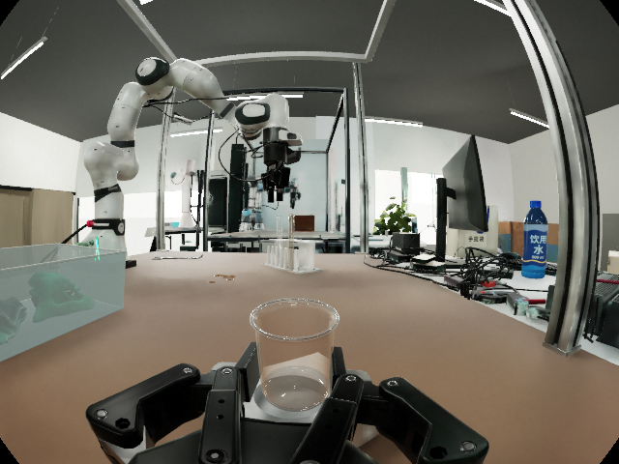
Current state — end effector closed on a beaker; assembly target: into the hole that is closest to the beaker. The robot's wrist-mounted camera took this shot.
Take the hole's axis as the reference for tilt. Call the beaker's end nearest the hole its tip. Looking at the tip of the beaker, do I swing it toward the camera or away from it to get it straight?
Toward

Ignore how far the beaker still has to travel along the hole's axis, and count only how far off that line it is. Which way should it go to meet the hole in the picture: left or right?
Left

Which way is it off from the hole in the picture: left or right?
Right

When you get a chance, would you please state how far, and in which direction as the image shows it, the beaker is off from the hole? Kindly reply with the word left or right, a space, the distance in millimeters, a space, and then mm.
right 3 mm
